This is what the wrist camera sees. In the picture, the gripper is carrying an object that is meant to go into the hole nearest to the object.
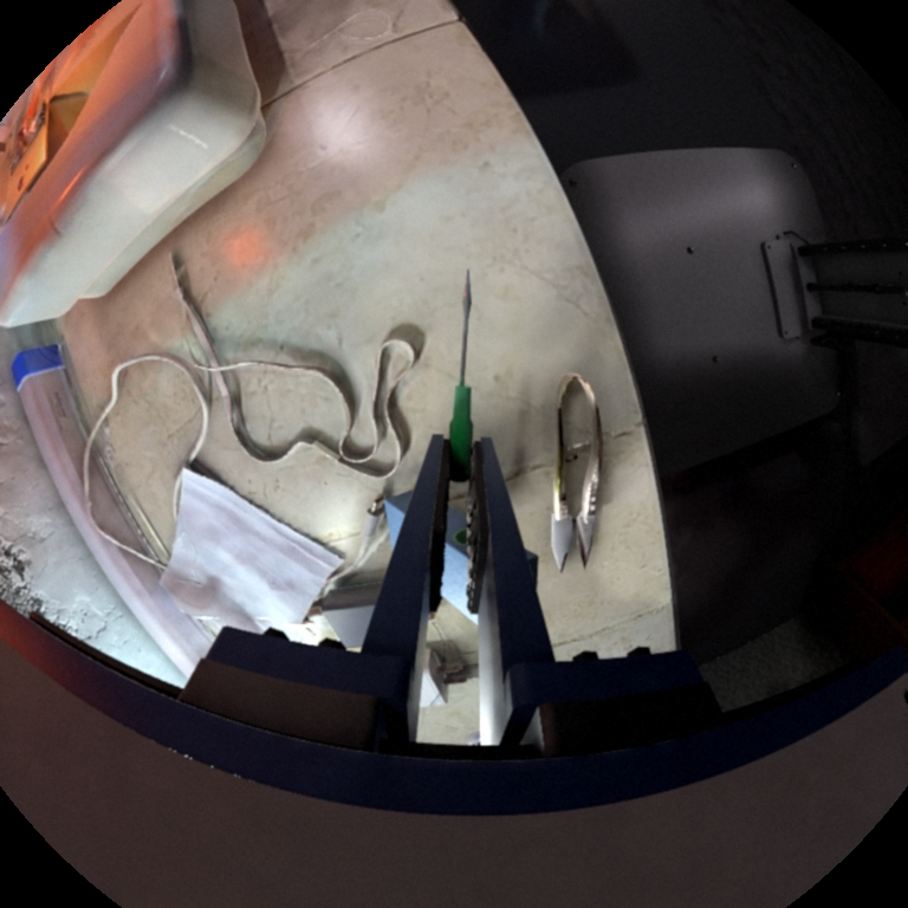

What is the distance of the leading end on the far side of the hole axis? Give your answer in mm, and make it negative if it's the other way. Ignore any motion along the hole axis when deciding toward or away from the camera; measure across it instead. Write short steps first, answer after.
Leading end at (458, 479), hole at (470, 536)
Gap along the axis ≈ 26.0 mm
Pushed straight in, it lands at (463, 545)
Its miss has a component of 8.0 px nearer to the camera
Scale that way ≈ 1.43 px/mm
Offset = 8.0 / 1.43 = 5.6 mm
Answer: -5.6
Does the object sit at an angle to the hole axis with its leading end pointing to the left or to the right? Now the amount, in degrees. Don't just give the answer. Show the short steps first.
Leading end at (458, 479)
50 mm back along its center line: (466, 326)
If it were straight, that would be at (447, 326)
The difference has a component of 18.9 px to the right
At about 3.29 px/mm, that's 18.9 / 3.29 = 5.7 mm
Its rear end leans asin(5.7 / 50) = 7° that way, so its leading end points to the left
Answer: Left, 7°
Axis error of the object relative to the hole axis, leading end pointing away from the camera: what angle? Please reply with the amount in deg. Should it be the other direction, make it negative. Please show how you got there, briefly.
If it were straight, the object would be seen about 67° from end-on
It's seen about 68° from end-on
Its rear end leans 68 - 67 = 1° further from the camera, so its leading end points nearer to the camera
Answer: -1
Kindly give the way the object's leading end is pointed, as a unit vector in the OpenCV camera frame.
[-0.04, 0.95, 0.31]
